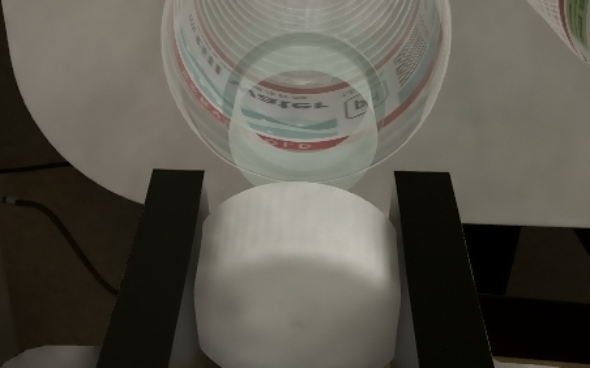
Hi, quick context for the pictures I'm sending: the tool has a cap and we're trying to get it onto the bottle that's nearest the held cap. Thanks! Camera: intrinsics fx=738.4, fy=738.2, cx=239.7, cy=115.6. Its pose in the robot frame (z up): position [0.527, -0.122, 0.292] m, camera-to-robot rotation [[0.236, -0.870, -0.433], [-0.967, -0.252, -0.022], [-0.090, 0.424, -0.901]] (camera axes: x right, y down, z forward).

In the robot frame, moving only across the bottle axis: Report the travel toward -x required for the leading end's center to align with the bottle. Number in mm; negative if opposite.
-5.1
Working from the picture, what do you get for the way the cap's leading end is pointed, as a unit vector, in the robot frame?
[0.18, 0.05, -0.98]
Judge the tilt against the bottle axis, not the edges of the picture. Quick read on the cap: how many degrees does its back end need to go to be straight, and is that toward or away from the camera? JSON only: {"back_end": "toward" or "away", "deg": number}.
{"back_end": "toward", "deg": 11}
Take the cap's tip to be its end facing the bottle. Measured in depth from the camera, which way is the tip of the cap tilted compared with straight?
Toward the camera
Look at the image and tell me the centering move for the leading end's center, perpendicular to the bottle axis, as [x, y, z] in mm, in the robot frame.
[5.1, 1.2, 0.0]
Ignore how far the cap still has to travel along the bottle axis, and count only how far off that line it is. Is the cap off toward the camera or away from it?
away
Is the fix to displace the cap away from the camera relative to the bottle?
No
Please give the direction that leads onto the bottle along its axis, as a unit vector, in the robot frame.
[0.00, 0.00, -1.00]
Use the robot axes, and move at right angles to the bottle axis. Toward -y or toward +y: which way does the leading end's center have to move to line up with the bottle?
+y
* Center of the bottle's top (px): [303, 110]
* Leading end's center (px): [297, 260]
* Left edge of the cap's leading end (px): [194, 255]
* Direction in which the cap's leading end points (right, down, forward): [0.08, -0.58, 0.81]
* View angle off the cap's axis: 47°
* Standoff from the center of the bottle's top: 36.5 mm
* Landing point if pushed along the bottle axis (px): [301, 137]
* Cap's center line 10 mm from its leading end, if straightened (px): [296, 310]
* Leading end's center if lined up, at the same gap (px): [299, 227]
